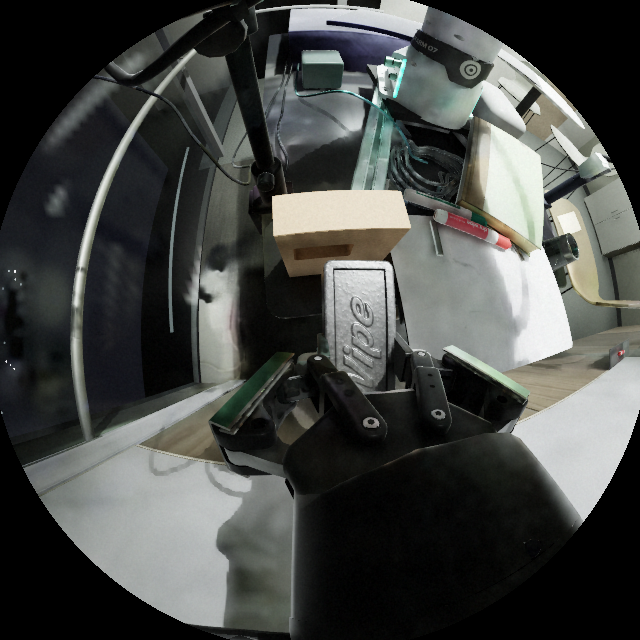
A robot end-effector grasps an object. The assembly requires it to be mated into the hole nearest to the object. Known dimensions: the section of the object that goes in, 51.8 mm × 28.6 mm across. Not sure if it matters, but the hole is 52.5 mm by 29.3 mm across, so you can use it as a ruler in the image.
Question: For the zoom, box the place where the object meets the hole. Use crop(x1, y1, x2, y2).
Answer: crop(280, 130, 560, 410)
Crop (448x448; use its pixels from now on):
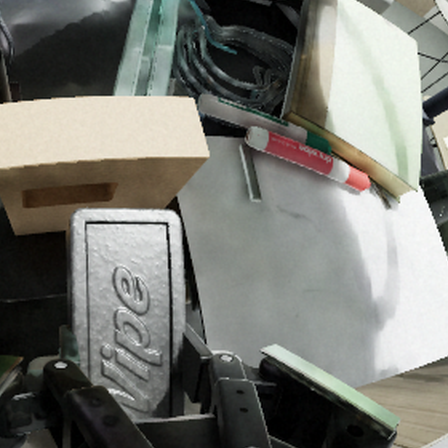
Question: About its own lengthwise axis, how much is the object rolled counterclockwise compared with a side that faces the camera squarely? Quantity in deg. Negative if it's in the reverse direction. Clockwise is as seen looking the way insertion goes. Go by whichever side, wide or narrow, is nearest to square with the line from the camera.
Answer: -10.2
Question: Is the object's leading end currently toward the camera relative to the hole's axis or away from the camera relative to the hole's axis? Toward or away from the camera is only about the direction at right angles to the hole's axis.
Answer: toward
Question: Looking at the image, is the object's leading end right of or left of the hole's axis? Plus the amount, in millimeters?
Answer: right, 25 mm
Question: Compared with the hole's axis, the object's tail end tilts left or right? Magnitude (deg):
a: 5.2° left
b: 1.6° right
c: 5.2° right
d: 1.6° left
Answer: a
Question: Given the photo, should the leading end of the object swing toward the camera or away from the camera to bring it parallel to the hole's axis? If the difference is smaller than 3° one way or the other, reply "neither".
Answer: neither
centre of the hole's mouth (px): (68, 195)
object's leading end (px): (120, 213)
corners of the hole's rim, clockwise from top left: (19, 190), (119, 182), (111, 201), (23, 208)
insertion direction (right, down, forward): [-0.11, -0.99, 0.07]
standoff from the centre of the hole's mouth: 21 mm
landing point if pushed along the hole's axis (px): (114, 173)
